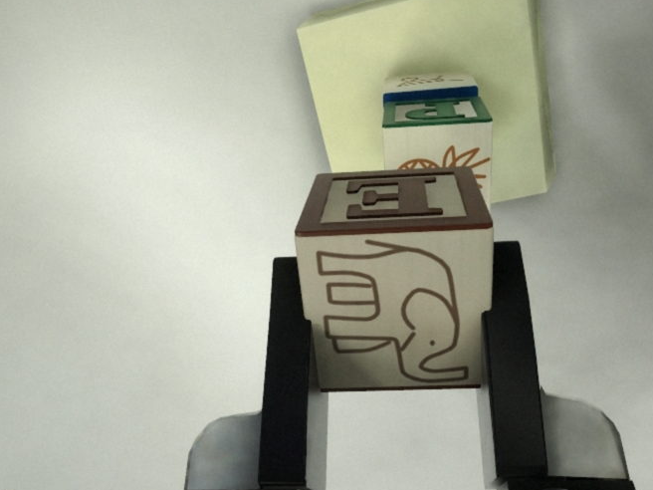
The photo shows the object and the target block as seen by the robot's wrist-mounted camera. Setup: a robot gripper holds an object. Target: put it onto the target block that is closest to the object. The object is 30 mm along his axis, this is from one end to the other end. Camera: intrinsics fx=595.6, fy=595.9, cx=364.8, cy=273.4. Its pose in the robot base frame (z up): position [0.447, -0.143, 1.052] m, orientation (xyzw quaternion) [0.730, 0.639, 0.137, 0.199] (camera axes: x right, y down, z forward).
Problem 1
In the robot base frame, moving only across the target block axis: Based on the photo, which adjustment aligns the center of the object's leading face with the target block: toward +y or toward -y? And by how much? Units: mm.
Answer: +y, 10.7 mm

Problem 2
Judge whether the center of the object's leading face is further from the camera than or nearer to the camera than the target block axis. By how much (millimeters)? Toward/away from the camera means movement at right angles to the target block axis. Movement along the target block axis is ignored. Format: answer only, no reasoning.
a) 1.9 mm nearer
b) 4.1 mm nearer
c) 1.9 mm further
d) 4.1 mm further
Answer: b

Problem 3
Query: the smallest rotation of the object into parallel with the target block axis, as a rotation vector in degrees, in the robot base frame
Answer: [1, 1, 0]

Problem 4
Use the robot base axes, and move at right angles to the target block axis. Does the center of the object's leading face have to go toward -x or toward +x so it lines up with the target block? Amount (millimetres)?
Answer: +x, 4.5 mm

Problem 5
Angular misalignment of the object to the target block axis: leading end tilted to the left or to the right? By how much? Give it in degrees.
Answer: Left, 1°

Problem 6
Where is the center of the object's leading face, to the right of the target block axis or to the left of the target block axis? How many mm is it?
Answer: Left, 10.8 mm

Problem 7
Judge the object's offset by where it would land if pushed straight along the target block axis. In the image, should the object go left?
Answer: No

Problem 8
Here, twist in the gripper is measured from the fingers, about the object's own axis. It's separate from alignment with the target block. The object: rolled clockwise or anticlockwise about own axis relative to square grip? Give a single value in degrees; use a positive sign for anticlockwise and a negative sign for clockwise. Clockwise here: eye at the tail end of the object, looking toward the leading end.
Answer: -1

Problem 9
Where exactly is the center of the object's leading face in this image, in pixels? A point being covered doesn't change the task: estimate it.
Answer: [396, 240]

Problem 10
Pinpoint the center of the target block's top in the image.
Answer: [437, 175]

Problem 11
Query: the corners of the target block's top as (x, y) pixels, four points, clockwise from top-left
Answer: [381, 124], [494, 118], [491, 222], [387, 227]

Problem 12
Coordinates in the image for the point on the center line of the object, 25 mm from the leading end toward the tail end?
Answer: [396, 301]

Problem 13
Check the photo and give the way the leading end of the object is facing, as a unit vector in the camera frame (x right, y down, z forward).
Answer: [0.04, -0.45, 0.89]

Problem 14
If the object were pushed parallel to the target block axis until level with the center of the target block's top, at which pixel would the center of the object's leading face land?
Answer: [397, 164]
